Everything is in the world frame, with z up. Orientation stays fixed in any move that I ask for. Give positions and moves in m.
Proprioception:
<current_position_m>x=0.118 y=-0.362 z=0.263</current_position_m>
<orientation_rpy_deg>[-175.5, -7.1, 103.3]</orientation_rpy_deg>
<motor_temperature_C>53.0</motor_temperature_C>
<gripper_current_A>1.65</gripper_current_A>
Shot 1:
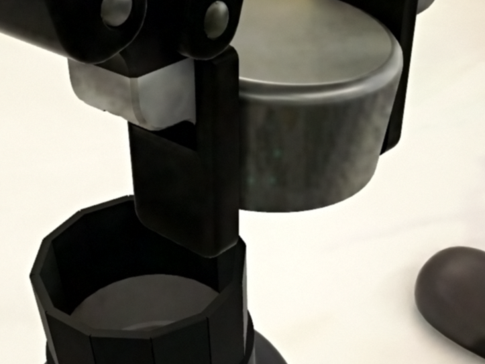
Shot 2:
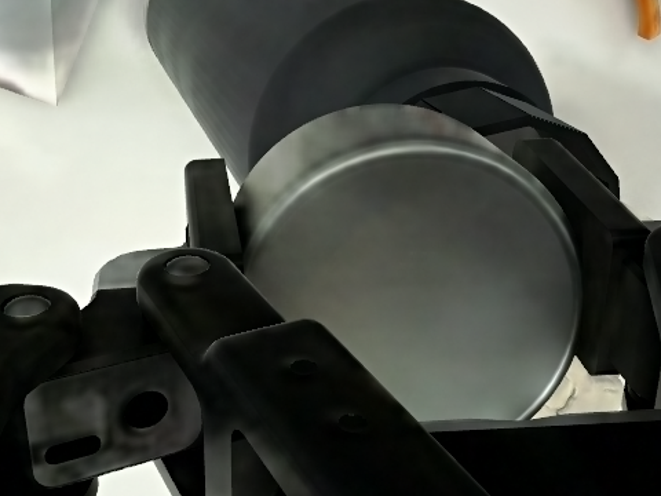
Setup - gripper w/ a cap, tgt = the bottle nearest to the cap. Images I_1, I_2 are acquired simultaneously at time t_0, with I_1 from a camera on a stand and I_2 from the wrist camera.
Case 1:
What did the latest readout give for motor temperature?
53.0 C
